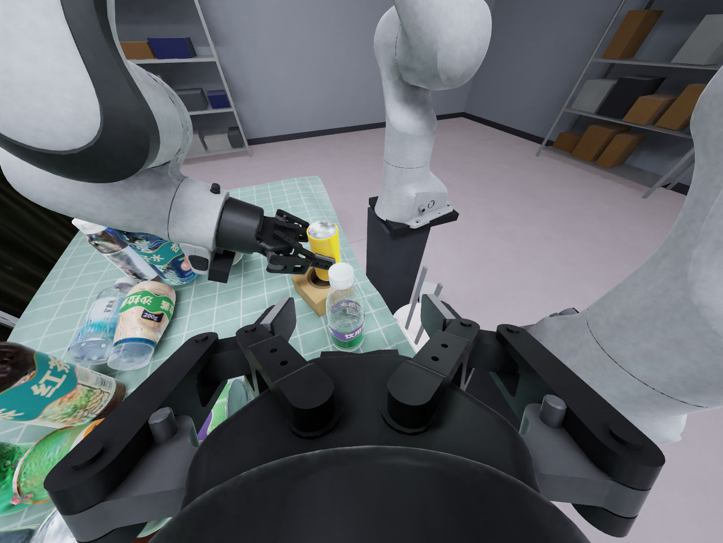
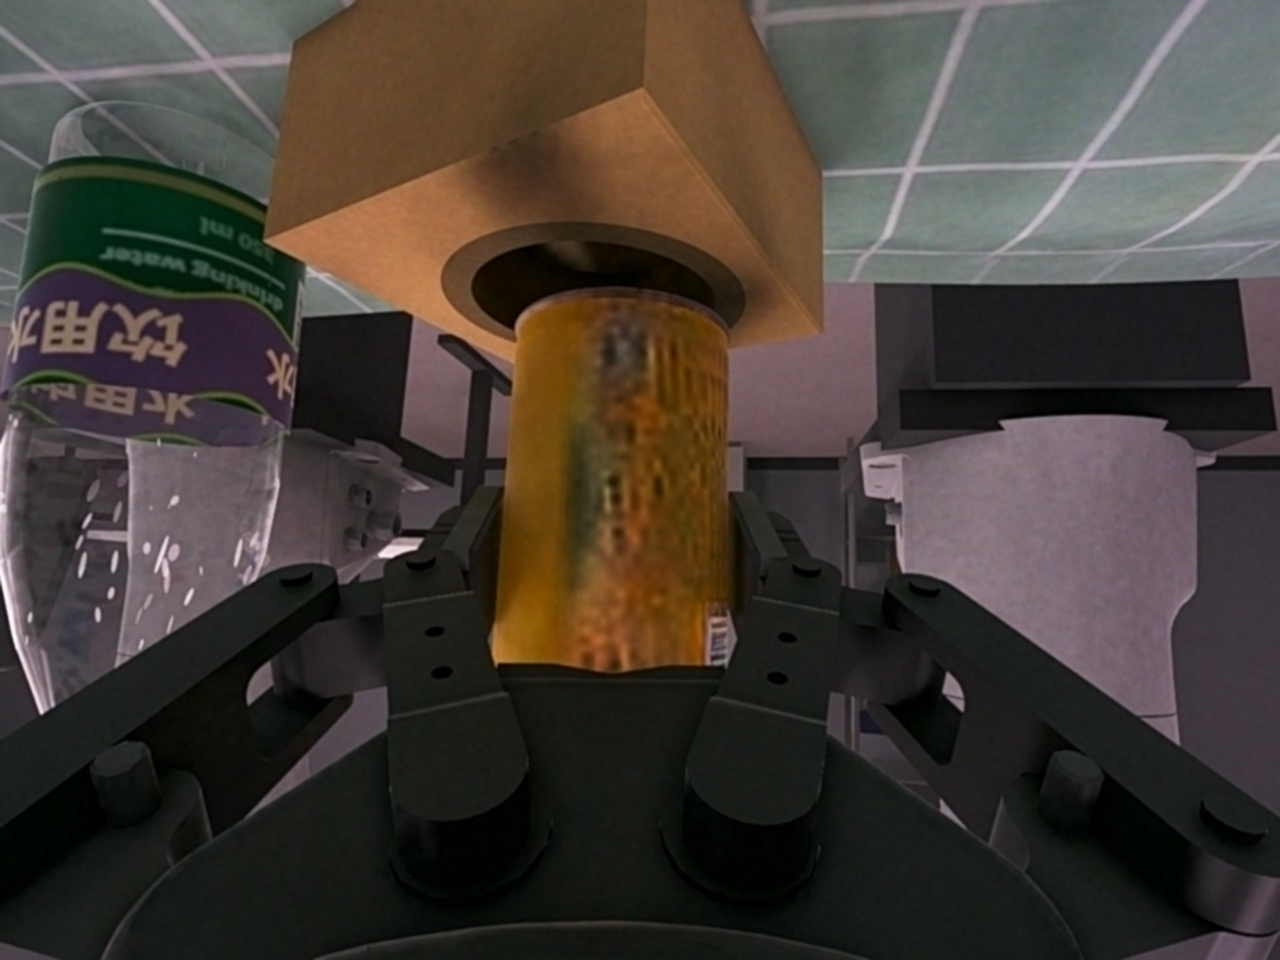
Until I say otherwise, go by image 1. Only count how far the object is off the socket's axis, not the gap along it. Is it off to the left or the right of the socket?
right

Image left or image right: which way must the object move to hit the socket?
Image left

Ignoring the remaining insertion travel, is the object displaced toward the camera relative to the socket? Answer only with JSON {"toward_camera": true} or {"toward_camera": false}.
{"toward_camera": false}

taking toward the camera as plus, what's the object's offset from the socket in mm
-6.1 mm
